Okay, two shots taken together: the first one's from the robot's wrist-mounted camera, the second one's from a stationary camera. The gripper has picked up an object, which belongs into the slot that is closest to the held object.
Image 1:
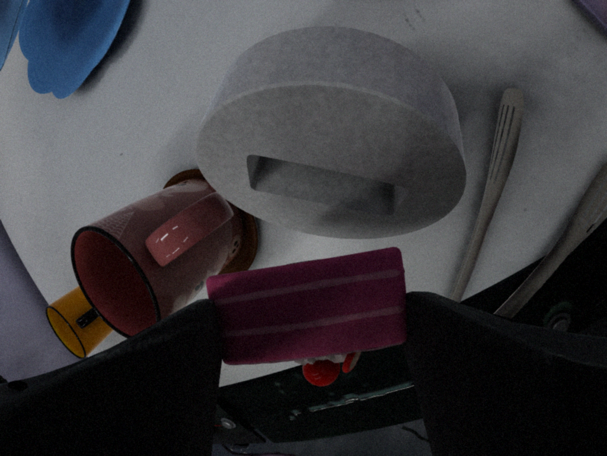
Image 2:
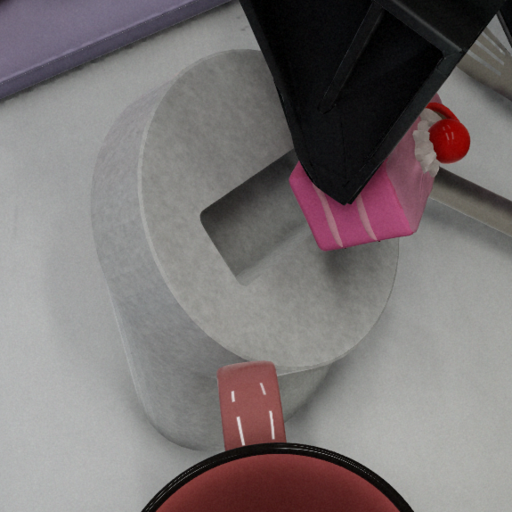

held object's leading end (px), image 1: (306, 261)
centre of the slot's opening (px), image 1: (326, 188)
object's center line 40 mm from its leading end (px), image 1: (321, 366)
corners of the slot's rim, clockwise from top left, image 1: (245, 153), (414, 187), (390, 217), (250, 190)
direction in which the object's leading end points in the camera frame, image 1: [-0.14, -0.98, 0.15]
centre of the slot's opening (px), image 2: (281, 206)
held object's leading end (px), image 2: (329, 163)
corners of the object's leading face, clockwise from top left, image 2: (338, 79), (367, 145), (319, 254), (283, 182)
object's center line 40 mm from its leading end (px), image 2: (441, 136)
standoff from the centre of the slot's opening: 36.5 mm
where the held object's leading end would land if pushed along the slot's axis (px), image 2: (263, 191)
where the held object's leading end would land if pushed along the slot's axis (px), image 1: (320, 177)
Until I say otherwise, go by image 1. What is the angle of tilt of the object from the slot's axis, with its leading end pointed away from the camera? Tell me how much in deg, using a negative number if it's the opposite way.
-14
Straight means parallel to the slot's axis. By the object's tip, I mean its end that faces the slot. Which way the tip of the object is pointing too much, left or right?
It points too much to the left.
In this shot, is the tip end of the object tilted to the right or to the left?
It's tilted to the left.
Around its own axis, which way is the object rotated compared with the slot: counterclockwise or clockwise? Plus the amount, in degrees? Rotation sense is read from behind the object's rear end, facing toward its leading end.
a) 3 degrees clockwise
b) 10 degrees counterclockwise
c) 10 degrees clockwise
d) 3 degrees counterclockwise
b
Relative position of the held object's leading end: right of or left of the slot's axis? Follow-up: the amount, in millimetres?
left, 3.2 mm
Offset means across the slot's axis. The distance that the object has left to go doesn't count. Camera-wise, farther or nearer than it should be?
Nearer
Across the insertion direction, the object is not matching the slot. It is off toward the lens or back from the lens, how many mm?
Toward the lens, 8.4 mm.
